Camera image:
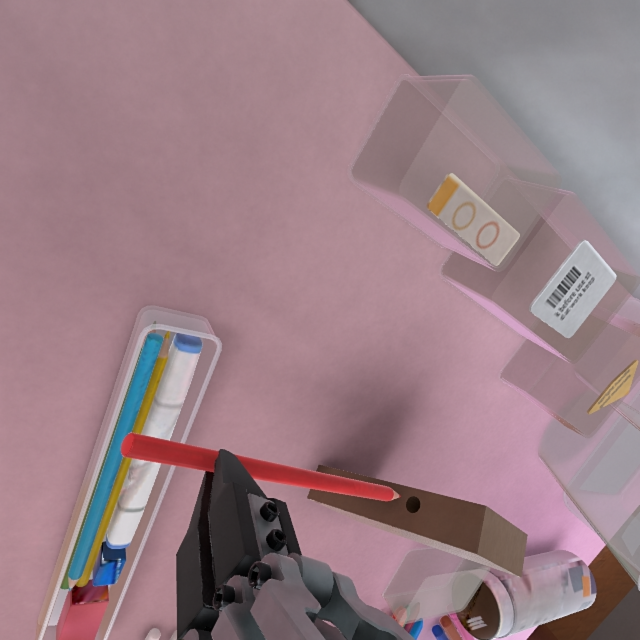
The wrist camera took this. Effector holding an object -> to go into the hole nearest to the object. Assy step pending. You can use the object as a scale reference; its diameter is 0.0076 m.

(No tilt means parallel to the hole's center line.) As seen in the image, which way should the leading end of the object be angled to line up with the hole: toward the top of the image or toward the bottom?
bottom

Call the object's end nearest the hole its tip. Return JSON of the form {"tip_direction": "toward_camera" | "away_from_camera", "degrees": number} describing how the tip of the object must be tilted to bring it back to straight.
{"tip_direction": "toward_camera", "degrees": 5.1}

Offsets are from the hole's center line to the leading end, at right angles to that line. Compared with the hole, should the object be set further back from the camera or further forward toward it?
Further forward

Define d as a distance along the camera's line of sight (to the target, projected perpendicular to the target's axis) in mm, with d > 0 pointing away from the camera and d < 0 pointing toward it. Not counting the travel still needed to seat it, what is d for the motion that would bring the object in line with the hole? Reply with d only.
-5.3

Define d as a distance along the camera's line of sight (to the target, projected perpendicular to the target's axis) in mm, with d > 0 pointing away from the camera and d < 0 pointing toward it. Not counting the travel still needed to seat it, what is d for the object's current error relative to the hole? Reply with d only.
5.3
